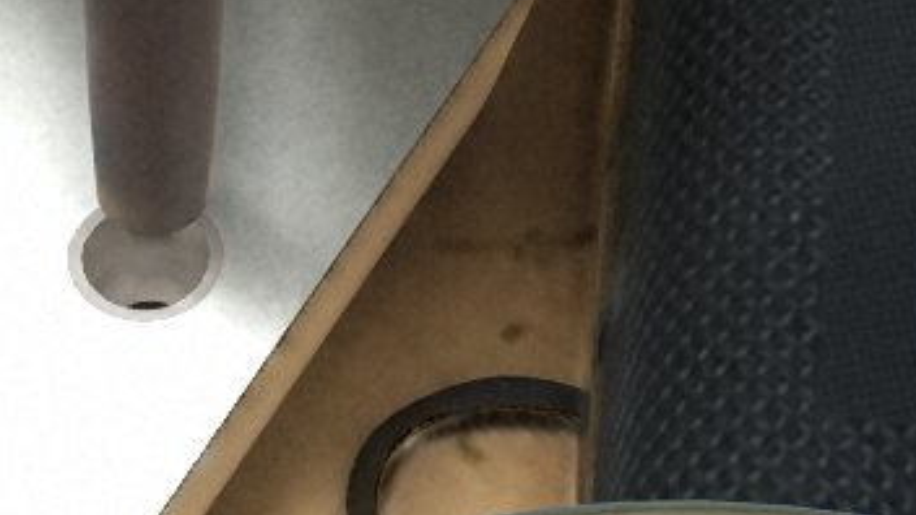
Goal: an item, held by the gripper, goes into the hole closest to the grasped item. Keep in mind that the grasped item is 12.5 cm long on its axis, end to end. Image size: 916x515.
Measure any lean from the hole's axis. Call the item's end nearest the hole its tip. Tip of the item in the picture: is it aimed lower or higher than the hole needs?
lower
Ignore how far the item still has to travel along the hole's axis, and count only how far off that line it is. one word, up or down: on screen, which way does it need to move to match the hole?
down
